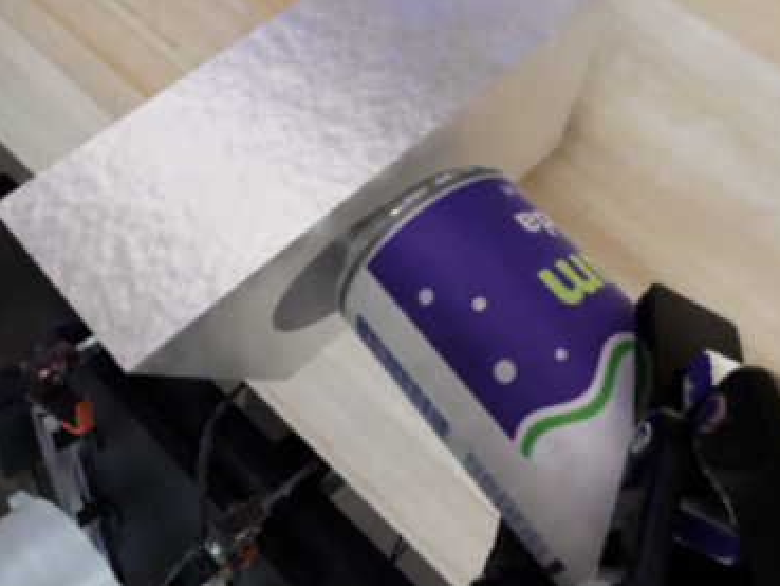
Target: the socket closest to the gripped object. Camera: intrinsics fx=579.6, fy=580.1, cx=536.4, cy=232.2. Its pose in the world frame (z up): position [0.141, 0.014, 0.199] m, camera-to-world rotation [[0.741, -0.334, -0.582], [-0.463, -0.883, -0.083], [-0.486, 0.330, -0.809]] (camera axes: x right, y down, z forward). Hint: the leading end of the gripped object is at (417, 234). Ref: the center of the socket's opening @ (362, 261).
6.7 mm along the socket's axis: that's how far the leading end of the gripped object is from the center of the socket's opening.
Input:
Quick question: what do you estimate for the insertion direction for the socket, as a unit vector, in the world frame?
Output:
[-0.35, 0.94, 0.00]
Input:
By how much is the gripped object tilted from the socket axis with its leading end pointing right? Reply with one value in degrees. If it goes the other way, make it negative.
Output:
1.3
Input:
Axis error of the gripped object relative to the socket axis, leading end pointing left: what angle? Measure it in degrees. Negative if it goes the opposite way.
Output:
-1.3
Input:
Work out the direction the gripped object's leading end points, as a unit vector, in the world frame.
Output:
[-0.45, 0.88, -0.14]
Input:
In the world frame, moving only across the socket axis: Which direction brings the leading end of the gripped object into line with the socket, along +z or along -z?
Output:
+z
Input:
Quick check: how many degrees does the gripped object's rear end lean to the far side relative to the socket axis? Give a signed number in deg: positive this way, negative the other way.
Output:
-10.5
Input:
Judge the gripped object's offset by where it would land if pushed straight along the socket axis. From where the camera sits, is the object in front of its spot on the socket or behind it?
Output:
in front
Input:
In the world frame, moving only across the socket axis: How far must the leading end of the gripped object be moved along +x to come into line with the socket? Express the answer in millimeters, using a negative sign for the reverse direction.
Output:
-16
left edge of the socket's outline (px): (280, 331)
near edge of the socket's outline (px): (334, 239)
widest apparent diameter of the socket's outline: 210 px
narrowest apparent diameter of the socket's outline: 59 px
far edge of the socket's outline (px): (382, 277)
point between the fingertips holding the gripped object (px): (615, 375)
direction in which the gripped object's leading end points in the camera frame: [-0.67, -0.67, 0.30]
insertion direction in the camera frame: [-0.69, -0.71, 0.12]
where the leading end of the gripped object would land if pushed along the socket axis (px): (399, 215)
